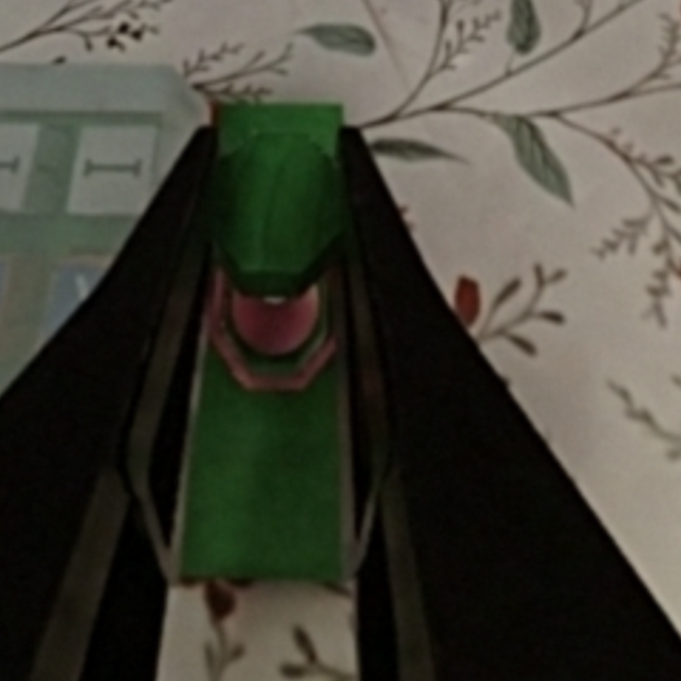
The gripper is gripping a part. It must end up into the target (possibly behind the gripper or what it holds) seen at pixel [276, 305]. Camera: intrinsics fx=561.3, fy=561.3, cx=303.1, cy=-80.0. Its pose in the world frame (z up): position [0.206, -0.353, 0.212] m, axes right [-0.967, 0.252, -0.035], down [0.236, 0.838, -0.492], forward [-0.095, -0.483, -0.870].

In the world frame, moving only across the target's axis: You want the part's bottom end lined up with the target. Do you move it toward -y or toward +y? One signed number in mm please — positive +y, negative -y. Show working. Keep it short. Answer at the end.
Move to the right ≈ -0.4 mm, along [-0.97, 0.25, 0.00]
Move toward the bottom of the picture ≈ -1.9 mm, along [0.25, 0.97, 0.00]
y: -0.4 × 0.25 + -1.9 × 0.97 = -1.9 mm
So: -1.9
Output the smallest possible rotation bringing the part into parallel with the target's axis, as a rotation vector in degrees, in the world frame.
[-19, 9, 0]
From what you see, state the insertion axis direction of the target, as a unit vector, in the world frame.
[0.00, 0.00, -1.00]
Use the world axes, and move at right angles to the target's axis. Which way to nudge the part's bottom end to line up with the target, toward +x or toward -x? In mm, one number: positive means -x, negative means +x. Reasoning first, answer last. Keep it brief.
Move to the right ≈ -0.4 mm, along [-0.97, 0.25, 0.00]
Move toward the bottom of the picture ≈ -1.9 mm, along [0.25, 0.97, 0.00]
x: -0.4 × -0.97 + -1.9 × 0.25 = -0.1 mm
So: 0.1
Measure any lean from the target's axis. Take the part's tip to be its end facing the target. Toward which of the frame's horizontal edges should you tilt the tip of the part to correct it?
Toward the top edge
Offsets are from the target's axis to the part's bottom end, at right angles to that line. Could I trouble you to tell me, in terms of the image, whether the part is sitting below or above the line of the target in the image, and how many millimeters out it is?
Below, 1.9 mm
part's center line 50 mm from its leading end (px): (275, 230)
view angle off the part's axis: 14 deg
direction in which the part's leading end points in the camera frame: [-0.03, 0.76, 0.64]
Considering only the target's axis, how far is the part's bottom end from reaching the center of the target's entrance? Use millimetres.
Unclear from nearly end-on: about 0 to 11 mm. A look from the side would settle it.
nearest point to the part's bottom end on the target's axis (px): (273, 308)
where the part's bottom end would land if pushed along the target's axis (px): (277, 315)
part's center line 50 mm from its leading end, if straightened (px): (250, 359)
